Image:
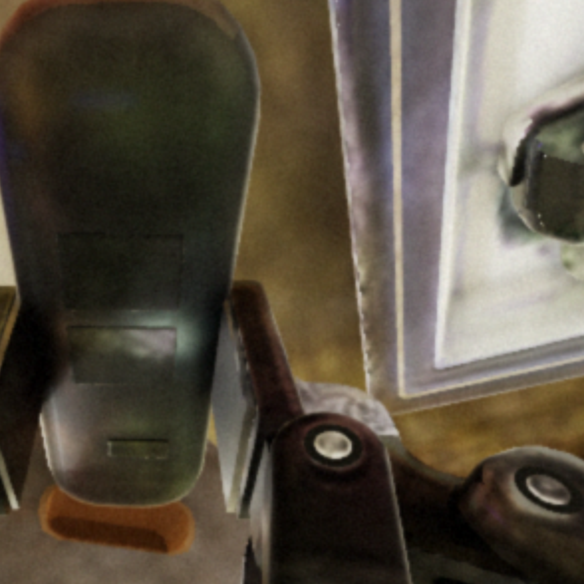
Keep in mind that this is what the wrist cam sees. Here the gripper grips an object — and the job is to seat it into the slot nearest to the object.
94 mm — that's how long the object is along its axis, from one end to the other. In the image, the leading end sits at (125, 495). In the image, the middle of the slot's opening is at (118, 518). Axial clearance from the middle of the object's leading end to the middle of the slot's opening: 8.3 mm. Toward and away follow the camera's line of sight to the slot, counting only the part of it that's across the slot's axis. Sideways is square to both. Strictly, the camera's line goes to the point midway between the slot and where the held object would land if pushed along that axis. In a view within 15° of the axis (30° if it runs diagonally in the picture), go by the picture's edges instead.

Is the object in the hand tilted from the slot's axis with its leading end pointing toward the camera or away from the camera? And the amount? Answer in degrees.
Toward, 5 degrees
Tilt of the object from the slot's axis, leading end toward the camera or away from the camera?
Toward
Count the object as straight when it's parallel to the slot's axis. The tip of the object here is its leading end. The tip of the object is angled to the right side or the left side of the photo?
It is angled to the right side.
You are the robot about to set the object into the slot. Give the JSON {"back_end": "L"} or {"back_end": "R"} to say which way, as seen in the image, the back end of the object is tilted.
{"back_end": "L"}
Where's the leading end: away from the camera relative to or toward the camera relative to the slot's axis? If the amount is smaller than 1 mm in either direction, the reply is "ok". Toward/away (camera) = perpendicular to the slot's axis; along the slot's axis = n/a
Away
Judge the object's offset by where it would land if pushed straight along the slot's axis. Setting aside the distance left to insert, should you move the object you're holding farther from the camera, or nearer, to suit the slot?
Nearer
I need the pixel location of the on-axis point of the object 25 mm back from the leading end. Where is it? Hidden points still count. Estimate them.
(124, 423)
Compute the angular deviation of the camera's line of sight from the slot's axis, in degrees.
28 degrees
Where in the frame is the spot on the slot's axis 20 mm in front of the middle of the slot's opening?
(136, 480)
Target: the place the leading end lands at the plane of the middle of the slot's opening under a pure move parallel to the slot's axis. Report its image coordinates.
(119, 509)
